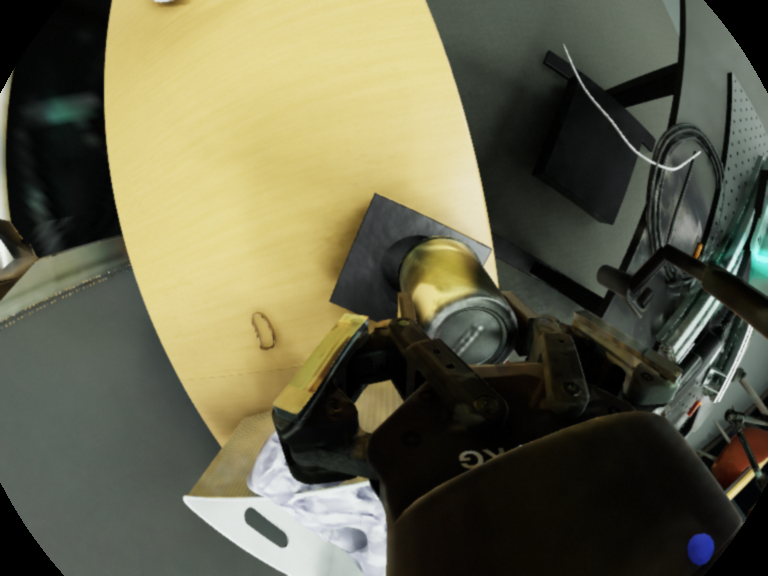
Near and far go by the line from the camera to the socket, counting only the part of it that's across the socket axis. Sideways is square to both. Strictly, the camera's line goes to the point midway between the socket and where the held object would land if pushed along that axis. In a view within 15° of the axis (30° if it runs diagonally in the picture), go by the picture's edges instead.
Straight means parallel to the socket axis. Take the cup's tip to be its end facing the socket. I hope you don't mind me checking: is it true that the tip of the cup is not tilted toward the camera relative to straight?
No

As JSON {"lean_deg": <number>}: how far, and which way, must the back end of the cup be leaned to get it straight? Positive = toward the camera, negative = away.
{"lean_deg": 3.4}

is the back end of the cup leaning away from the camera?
yes

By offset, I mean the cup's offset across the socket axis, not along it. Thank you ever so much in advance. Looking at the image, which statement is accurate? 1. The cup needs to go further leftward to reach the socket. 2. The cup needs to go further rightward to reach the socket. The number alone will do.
1
